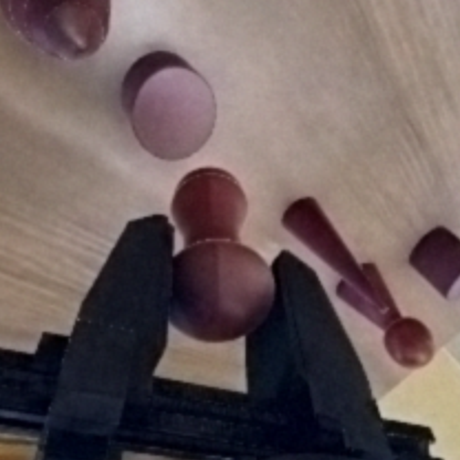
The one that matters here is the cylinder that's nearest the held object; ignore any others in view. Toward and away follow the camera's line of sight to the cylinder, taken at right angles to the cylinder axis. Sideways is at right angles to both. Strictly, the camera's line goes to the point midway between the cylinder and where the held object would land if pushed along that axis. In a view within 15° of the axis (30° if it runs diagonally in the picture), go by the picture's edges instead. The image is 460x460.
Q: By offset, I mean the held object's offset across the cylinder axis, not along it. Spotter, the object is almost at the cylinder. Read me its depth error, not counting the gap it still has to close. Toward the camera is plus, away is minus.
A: -9.7 mm

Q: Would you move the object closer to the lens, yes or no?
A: Yes

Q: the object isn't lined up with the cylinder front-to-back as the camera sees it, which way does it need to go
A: forward, toward the camera

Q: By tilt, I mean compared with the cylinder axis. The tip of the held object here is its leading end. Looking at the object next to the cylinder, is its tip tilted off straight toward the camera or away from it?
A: Its tip is tilted off away from the camera.

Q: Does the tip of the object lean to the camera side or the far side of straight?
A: It leans to the far side, by 16°.

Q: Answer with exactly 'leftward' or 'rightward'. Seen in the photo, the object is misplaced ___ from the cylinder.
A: leftward

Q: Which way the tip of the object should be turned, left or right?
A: It should be turned to the left.
